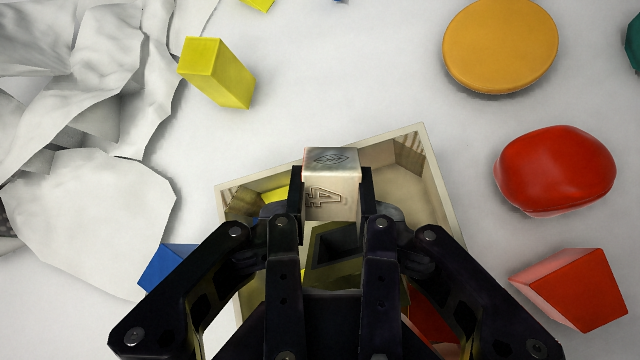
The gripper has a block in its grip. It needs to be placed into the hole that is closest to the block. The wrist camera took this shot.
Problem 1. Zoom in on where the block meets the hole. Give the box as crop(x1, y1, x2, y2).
crop(260, 120, 440, 300)
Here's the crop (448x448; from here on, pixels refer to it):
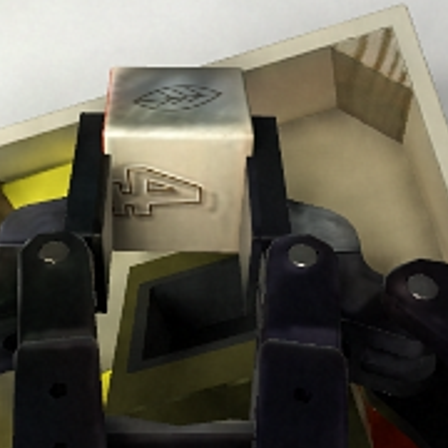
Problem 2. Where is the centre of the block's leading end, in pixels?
(174, 212)
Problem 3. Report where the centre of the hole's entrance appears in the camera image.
(210, 303)
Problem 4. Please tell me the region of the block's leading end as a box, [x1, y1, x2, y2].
[105, 176, 244, 255]
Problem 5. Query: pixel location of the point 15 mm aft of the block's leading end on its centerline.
(175, 156)
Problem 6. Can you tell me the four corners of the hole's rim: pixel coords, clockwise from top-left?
(150, 286), (270, 251), (281, 322), (141, 361)
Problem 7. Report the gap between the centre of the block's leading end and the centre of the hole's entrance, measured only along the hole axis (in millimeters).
25.6 mm
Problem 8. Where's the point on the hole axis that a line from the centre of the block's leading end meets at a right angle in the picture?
(173, 210)
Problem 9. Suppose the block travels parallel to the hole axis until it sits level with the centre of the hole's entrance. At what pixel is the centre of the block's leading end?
(210, 306)
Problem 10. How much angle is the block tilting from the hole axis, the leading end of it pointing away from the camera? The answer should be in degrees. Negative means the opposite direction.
15.4
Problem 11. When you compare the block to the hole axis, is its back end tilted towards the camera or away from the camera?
towards
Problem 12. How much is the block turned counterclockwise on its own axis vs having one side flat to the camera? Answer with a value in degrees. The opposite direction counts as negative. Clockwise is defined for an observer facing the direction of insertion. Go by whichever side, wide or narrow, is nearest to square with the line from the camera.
1.5
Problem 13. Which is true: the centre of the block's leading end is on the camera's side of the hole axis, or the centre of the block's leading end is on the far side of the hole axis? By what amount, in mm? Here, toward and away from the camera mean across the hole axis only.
camera's side, 1.5 mm
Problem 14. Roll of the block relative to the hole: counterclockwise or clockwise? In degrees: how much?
counterclockwise, 0.8°
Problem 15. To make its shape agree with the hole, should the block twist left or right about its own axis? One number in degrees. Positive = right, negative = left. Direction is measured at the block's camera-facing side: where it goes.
-0.8
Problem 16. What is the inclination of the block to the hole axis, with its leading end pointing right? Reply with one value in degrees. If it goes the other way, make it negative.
-18.2
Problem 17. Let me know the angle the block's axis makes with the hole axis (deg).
23.7°
